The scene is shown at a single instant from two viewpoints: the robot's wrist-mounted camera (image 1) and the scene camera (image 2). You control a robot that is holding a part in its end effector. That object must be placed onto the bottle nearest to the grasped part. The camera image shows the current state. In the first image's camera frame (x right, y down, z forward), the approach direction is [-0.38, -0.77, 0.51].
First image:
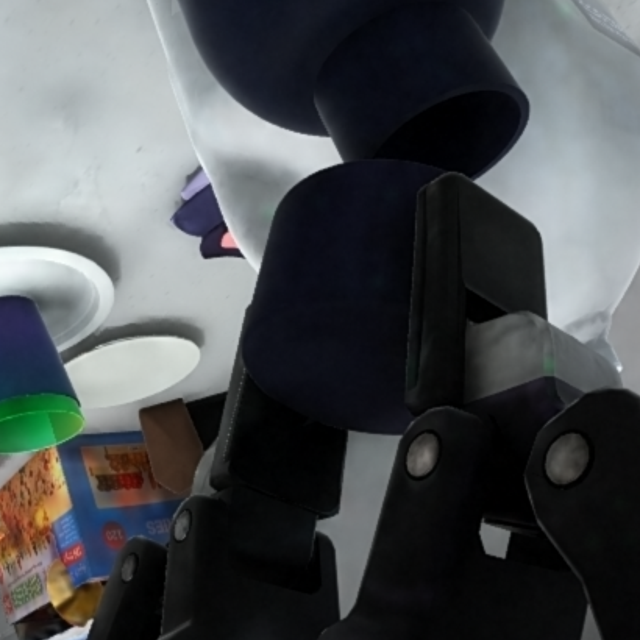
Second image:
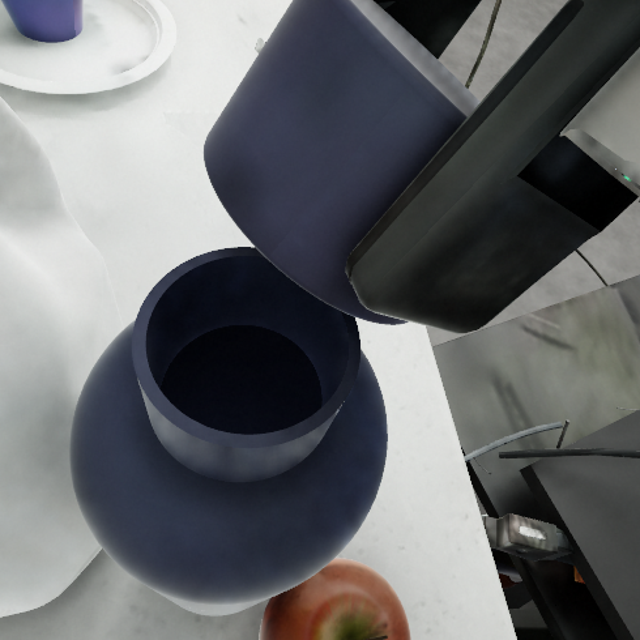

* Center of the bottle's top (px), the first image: (445, 149)
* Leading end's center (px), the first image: (392, 242)
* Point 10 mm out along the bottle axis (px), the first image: (469, 192)
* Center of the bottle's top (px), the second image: (252, 336)
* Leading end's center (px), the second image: (321, 222)
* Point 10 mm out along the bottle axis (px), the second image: (256, 304)
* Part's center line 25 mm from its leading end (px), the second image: (432, 93)
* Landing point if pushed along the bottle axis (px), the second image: (308, 270)
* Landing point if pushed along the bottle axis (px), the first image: (362, 183)

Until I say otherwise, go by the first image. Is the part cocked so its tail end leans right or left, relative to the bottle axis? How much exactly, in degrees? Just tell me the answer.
Left, 24°

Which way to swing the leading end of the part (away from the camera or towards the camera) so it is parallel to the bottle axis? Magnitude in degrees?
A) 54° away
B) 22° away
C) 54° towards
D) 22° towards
D

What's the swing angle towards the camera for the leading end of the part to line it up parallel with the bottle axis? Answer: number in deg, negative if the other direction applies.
+22
